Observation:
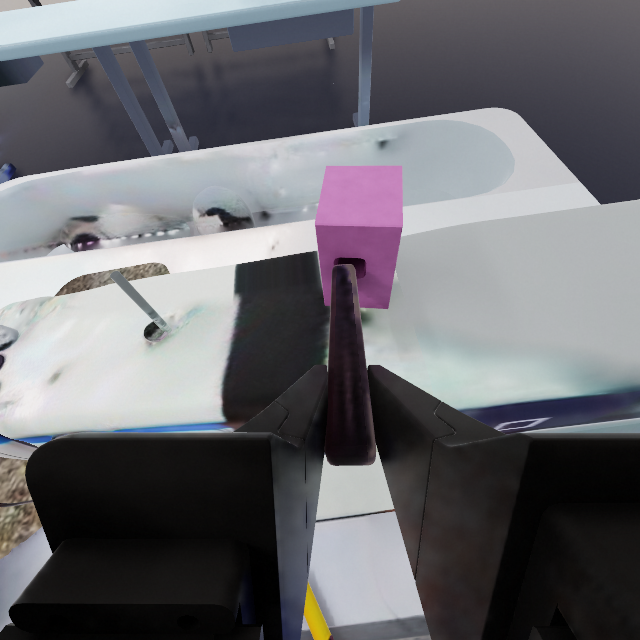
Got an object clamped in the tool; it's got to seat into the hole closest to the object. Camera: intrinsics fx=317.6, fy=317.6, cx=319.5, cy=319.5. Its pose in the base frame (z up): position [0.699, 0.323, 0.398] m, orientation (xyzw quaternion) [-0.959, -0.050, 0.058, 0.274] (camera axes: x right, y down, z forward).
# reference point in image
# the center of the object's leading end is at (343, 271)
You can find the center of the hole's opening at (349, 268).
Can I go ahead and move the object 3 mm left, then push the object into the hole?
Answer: Not yet. That move goes the wrong way. Swing the object's rear end 6 degrees left and 11 degrees away from the camera, pivoting on its leading end. Turn it 3 degrees clockwise, as seen from its rear end. Shift the object 3 mm right. Then guide it straight in.
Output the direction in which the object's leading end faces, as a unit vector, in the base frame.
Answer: [-0.11, 0.98, -0.19]
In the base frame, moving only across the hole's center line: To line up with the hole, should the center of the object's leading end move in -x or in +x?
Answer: +x
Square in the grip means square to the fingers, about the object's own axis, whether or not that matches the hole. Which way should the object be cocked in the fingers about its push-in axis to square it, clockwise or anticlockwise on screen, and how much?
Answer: clockwise, 6°
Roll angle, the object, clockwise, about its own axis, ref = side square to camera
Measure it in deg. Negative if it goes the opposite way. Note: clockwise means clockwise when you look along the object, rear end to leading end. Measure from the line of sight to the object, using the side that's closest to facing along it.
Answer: -2
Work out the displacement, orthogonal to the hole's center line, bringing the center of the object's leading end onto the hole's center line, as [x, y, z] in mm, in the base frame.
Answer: [2.7, 0.0, 0.1]
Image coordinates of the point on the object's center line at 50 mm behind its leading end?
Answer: (346, 357)
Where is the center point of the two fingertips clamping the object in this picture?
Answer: (343, 379)
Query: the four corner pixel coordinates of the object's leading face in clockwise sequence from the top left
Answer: (332, 263), (354, 262), (355, 279), (333, 280)
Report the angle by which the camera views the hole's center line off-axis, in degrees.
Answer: 49 degrees
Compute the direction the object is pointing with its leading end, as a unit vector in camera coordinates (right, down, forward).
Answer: [0.03, -0.73, 0.68]
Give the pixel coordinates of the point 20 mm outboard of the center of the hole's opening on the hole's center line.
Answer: (346, 302)
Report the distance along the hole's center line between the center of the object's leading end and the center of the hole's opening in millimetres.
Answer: 2 mm
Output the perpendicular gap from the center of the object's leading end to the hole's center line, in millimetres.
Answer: 3 mm
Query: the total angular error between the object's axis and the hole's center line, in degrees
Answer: 13 degrees
